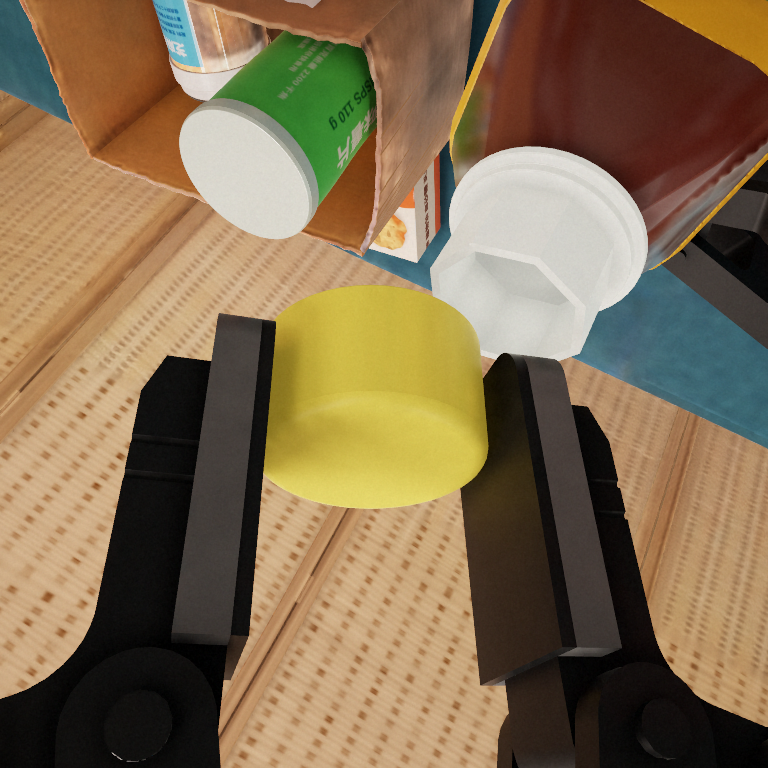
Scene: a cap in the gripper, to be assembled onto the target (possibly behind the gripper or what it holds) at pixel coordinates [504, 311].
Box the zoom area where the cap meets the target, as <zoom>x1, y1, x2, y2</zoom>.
<zoom>130, 90, 590, 550</zoom>
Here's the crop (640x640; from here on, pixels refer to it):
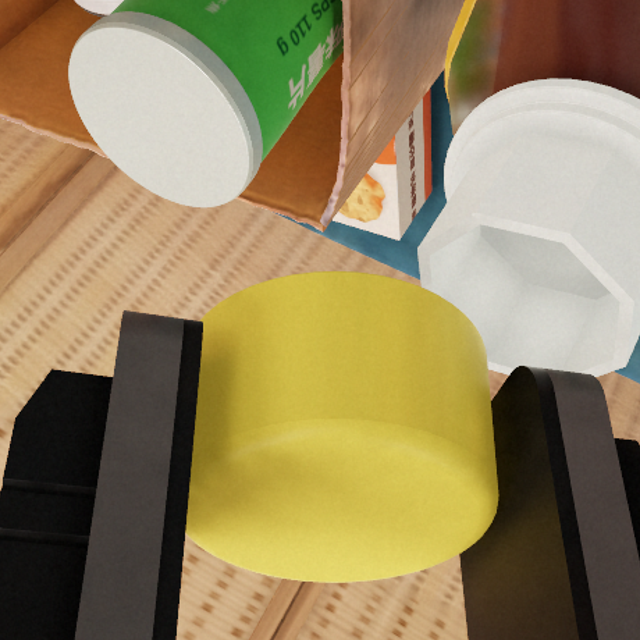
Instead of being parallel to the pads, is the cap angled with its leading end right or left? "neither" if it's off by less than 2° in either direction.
neither
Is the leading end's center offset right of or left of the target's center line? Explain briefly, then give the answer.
Leading end at (335, 370), target at (520, 307)
Gap along the axis ≈ 16.7 mm
Pushed straight on, it lands at (404, 263)
Its miss has a component of 122.5 px left
Scale that way ≈ 9.09 px/mm
Offset = 122.5 / 9.09 = 13.5 mm
So: Left
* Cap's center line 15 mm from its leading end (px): (335, 499)
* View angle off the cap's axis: 54°
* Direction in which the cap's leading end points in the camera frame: [-0.01, -0.84, 0.55]
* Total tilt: 27°
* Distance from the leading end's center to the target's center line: 13.9 mm
